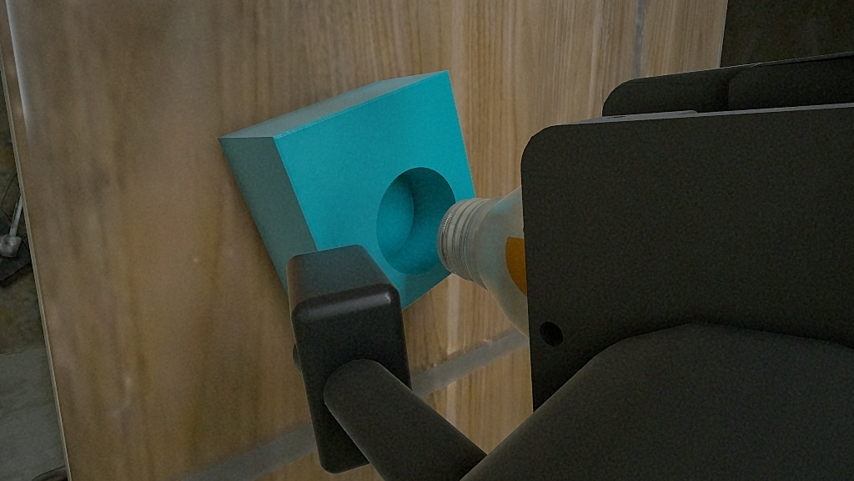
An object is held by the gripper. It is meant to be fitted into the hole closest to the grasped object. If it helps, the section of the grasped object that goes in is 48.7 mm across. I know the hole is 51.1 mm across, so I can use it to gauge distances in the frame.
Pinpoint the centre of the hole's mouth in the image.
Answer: (419, 222)

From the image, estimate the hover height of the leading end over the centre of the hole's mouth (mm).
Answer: 26.0

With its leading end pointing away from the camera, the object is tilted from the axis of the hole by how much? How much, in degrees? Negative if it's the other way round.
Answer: 2

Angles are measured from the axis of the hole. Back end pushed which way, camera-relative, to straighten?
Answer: Away from the camera.

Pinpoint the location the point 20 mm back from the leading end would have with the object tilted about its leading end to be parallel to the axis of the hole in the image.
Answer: (500, 244)

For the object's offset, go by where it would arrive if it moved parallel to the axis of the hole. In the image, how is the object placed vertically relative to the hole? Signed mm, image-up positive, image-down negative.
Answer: -3.1 mm

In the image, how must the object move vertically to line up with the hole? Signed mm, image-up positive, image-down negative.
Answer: +3.1 mm

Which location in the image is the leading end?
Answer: (464, 237)

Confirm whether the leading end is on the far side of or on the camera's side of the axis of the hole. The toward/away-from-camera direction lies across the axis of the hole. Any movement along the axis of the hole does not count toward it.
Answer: Far side

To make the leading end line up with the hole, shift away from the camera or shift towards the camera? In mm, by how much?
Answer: 3.5 mm towards

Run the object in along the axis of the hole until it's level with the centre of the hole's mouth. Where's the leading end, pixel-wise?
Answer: (423, 229)

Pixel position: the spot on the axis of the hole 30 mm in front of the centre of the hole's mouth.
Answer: (467, 230)

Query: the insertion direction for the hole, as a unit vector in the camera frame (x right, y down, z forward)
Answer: [-0.68, -0.15, 0.72]

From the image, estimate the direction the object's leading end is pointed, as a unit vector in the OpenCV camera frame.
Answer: [-0.65, -0.14, 0.74]

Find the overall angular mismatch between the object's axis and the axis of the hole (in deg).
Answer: 2
